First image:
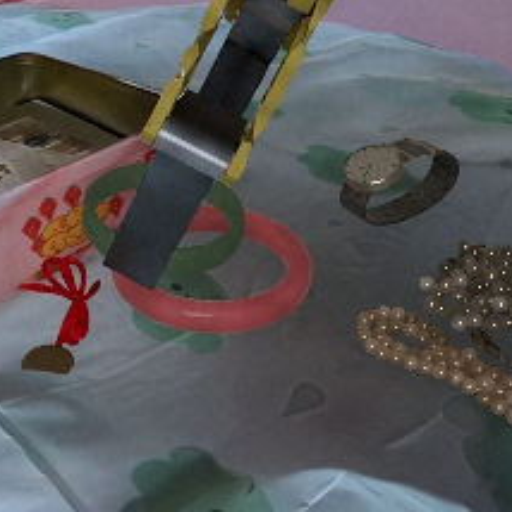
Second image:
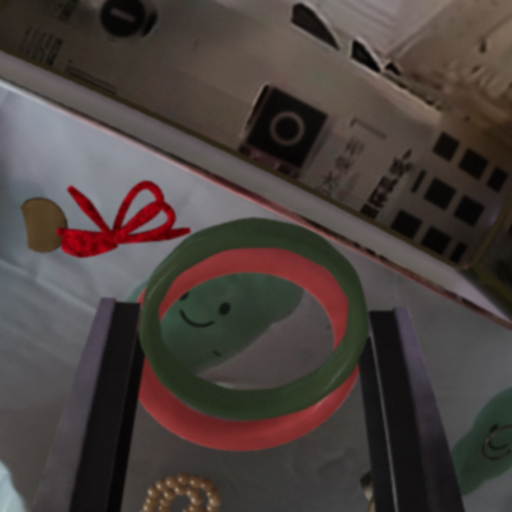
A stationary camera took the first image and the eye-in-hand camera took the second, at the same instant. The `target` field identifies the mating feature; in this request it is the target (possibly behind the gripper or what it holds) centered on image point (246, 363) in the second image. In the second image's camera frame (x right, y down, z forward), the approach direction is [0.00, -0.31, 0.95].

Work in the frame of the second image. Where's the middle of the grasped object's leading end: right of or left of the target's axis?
right
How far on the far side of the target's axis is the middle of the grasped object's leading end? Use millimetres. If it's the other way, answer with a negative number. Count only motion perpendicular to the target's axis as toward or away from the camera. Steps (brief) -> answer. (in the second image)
The second image: leading end at (253, 316), target at (246, 363)
The first image: leading end at (161, 227), target at (210, 250)
Let g be the gap along the axis, d the offset away from the second image's camera, and s the offset to the right in the second image
s ≈ 4.6 mm
In the second image it looks -14.5 mm out along the axis: 0.53 g + 0.85 d - 0.02 s = -14.5
In the first image it looks 9.3 mm out along the axis: 0.84 g - 0.03 d + 0.54 s = 9.3
Solving: g = 7.3 mm, d = -21.5 mm
Final answer: -21.5
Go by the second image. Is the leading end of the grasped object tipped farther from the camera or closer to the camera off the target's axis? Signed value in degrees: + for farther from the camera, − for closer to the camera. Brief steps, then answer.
If it were straight, the grasped object would be seen about 27° from end-on
It's seen about 34° from end-on
Its rear end leans 34 - 27 = 7° farther from the camera, so its leading end points closer to the camera
Final answer: -7
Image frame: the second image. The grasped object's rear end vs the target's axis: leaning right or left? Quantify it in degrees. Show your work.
Leading end at (253, 316)
10 mm back along its center line: (254, 334)
If it were straight, that would be at (256, 331)
The difference has a component of 2.0 px left
At about 3.37 px/mm, that's 2.0 / 3.37 = 0.6 mm
Its rear end leans asin(0.6 / 10) = 3° that way, so its leading end points right
Final answer: left, 3°
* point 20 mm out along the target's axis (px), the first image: (211, 210)
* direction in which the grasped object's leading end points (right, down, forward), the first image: [-0.09, 0.85, 0.52]
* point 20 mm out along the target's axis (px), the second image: (249, 396)
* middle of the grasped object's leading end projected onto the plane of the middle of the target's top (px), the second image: (251, 306)
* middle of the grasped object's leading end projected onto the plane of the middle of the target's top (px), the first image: (161, 241)
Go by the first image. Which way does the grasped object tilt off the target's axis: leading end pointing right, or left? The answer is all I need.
left
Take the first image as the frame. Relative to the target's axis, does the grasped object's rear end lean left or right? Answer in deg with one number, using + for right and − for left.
+6
